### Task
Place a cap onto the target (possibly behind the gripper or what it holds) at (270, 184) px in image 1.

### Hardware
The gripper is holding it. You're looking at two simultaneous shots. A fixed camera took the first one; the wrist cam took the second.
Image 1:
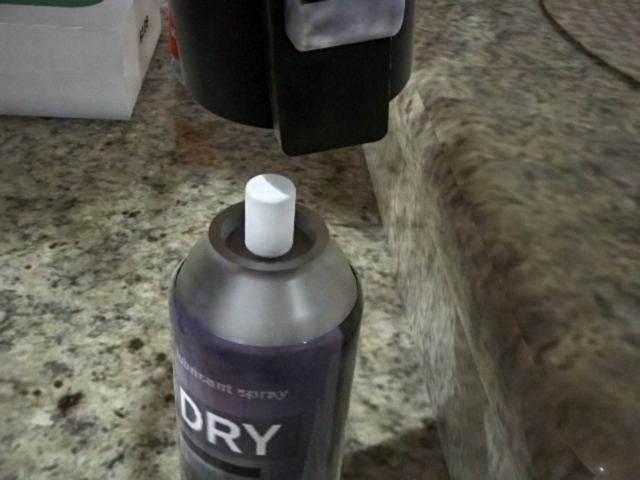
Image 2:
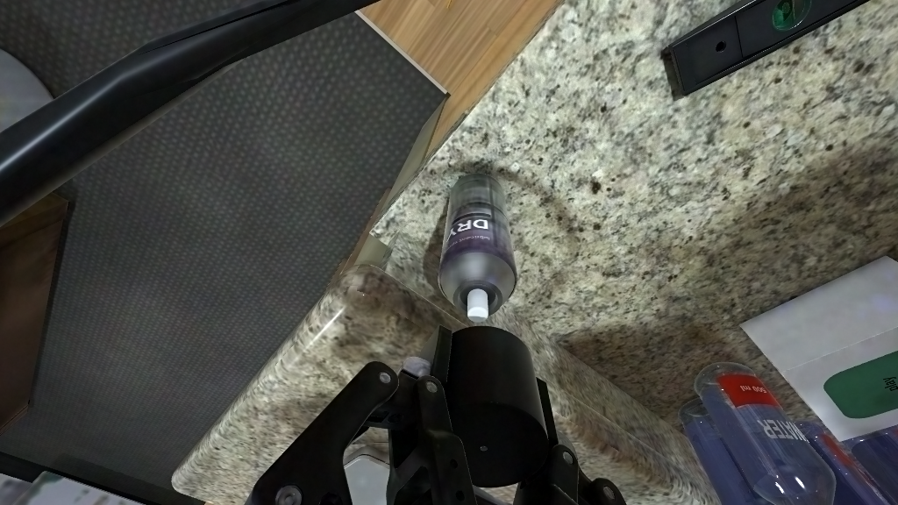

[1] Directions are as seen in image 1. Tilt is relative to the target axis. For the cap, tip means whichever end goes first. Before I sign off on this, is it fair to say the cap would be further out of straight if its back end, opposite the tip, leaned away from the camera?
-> No

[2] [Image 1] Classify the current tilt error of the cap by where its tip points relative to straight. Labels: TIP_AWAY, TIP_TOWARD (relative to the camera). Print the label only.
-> TIP_AWAY

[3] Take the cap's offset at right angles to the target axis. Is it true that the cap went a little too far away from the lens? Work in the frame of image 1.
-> Yes

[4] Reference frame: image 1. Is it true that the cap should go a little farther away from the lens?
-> No

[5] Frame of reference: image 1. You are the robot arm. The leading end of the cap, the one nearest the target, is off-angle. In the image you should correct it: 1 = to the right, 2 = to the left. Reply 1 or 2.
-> 2

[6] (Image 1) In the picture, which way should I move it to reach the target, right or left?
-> left

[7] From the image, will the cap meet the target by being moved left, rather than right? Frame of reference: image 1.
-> Yes
